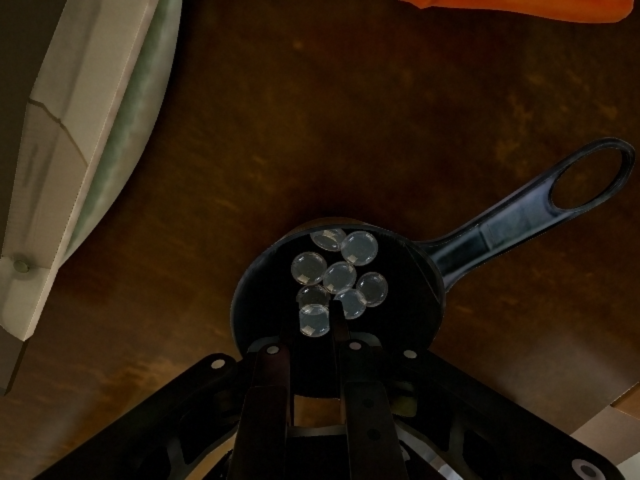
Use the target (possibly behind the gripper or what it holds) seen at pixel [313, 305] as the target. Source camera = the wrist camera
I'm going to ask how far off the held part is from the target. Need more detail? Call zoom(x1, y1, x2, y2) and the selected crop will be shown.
zoom(250, 250, 350, 350)
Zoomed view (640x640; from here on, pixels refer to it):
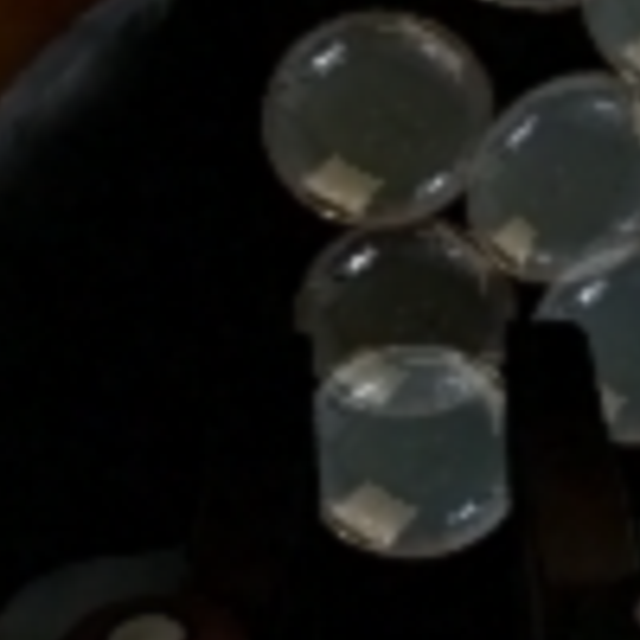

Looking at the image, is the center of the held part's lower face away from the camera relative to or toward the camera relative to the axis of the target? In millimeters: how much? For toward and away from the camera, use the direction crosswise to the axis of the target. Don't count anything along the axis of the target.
4.8 mm away

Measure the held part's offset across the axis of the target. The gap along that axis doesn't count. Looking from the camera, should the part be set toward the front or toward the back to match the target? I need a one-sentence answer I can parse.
It should be set toward the front.

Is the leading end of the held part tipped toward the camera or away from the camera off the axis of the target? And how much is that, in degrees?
1° away
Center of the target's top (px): x=408, y=355
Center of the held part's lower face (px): x=413, y=425
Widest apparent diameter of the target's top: 136 px
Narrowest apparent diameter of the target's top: 114 px
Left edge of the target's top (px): x=339, y=359
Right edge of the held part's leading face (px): x=521, y=420
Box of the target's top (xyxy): [340, 297, 476, 412]
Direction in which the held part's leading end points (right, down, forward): [-0.03, -0.36, 0.93]

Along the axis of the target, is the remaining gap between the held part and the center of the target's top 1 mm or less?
No
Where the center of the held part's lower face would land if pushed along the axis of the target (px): x=412, y=403
